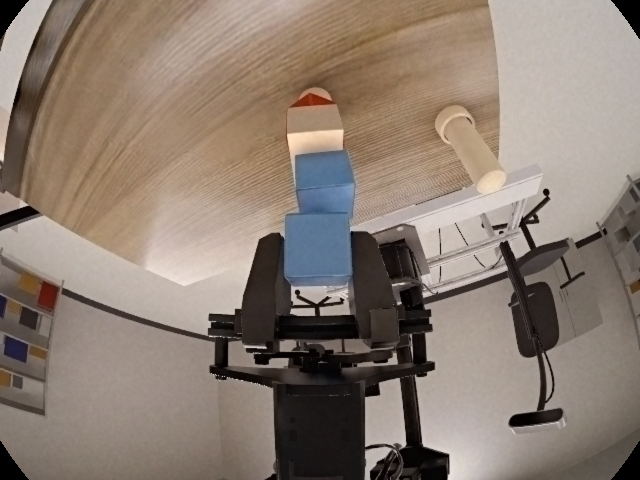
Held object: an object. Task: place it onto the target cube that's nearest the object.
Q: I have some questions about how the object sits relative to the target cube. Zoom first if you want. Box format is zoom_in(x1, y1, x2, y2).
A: zoom_in(230, 170, 390, 330)
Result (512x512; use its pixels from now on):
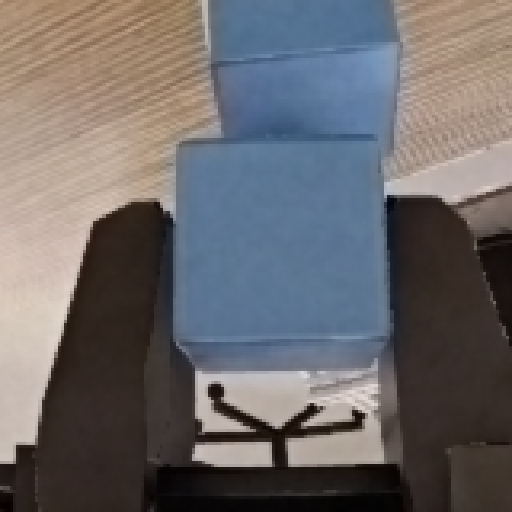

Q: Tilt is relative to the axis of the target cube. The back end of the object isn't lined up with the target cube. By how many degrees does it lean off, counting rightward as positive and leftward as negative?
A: -4°

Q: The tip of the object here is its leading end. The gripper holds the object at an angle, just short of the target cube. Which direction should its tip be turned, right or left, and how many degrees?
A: Left, 4 degrees

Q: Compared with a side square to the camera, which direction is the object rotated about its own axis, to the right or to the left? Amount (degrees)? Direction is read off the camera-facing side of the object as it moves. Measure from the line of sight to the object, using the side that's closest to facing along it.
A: 1 deg left

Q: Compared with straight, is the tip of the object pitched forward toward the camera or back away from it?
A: The tip is pitched forward toward the camera.
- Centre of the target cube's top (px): x=309, y=114
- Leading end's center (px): x=279, y=172
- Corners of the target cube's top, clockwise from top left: x=206, y=62, x=404, y=44, x=394, y=159, x=228, y=175
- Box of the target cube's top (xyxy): [206, 44, 404, 175]
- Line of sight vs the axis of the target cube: 52 deg
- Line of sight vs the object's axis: 69 deg
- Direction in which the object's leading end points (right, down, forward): [-0.02, -0.95, 0.30]
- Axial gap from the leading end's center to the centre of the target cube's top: 11.2 mm
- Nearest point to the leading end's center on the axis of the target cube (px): x=315, y=170
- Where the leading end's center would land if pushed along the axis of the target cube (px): x=274, y=116
